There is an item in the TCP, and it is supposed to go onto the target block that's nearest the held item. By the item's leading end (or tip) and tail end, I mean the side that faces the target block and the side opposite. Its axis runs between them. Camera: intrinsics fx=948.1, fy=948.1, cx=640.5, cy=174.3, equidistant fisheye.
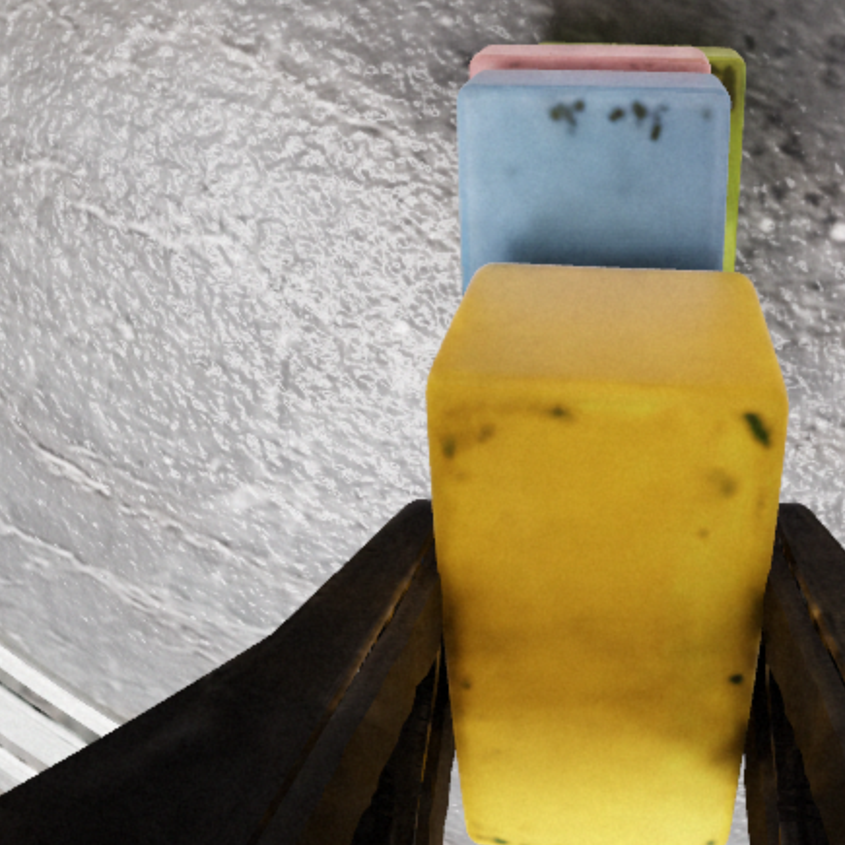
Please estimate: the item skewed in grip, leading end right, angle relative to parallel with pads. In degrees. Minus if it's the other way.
0
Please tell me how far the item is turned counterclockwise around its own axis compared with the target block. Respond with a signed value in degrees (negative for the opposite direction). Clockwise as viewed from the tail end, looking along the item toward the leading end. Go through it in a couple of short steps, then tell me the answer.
Across its leading end, its midline runs from (484, 495) to (731, 504)
Matched to the target block, that would run from (484, 496) to (731, 502)
So it's rolled about 1° clockwise
Answer: -1
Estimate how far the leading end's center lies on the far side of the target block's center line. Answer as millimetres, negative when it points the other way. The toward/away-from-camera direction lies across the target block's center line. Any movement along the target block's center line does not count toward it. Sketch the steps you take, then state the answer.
Leading end at (607, 501), target block at (589, 360)
Gap along the axis ≈ 3.4 mm
Pushed straight on, it lands at (608, 486)
Its miss has a component of 123.9 px to the far side
Scale that way ≈ 7.58 px/mm
Offset = 123.9 / 7.58 = 16.3 mm
Answer: 16.3
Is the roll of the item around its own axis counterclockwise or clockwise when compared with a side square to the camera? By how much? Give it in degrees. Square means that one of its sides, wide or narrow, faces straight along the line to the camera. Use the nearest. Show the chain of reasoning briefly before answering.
Across its leading end, its midline runs from (484, 495) to (731, 504)
Square to the camera, that would run from (484, 493) to (730, 505)
So it's rolled about 1° counterclockwise
Answer: 1° counterclockwise
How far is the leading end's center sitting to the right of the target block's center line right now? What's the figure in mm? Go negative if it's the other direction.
3.0
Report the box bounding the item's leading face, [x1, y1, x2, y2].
[478, 256, 752, 683]
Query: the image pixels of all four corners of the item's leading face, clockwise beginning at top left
(478, 256), (752, 267), (711, 683), (493, 675)
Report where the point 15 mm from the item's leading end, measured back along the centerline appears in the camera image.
(603, 580)
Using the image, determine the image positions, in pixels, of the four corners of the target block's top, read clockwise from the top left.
(453, 83), (734, 89), (705, 579), (474, 573)
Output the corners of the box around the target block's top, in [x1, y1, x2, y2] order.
[453, 83, 734, 579]
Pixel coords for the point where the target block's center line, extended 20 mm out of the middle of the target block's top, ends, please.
(581, 451)
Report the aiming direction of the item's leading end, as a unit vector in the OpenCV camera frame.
[-0.01, -0.23, 0.97]
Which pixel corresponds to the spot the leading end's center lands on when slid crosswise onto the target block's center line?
(588, 373)
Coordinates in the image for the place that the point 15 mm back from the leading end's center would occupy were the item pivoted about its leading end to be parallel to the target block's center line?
(604, 580)
